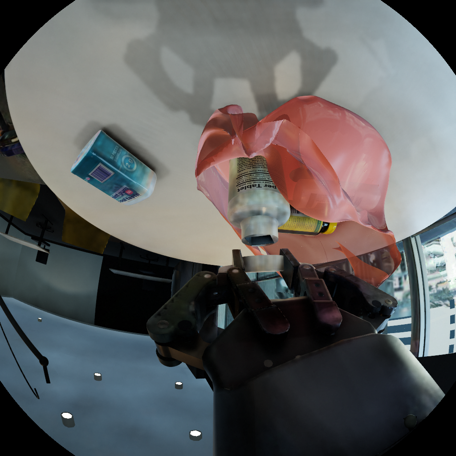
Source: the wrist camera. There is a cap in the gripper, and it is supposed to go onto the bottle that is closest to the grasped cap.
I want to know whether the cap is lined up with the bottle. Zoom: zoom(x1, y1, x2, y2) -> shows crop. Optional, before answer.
zoom(230, 200, 330, 300)
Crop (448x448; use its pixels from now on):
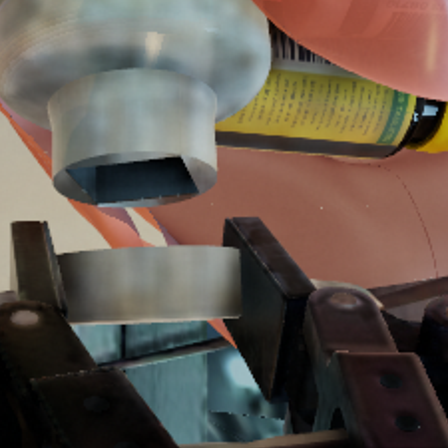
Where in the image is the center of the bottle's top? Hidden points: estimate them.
(135, 182)
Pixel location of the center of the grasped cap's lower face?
(139, 256)
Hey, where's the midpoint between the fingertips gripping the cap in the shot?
(133, 263)
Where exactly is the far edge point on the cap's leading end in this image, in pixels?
(139, 264)
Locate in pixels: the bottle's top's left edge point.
(52, 185)
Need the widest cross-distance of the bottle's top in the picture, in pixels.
164 px
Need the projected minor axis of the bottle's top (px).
56 px
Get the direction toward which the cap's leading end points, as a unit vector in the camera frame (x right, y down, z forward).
[-0.01, -0.97, 0.24]
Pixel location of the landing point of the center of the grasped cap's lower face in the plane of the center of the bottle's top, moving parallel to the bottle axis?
(138, 203)
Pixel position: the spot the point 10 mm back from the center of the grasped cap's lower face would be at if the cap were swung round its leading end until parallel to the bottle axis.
(140, 306)
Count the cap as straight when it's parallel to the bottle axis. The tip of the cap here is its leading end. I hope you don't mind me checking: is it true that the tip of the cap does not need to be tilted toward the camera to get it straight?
Yes
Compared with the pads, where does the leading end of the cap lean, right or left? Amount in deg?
0°
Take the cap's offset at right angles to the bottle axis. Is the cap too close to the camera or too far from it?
Too far
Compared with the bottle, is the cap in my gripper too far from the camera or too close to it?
It's too far from the camera.
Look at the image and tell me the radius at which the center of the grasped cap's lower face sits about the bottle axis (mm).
12.8 mm
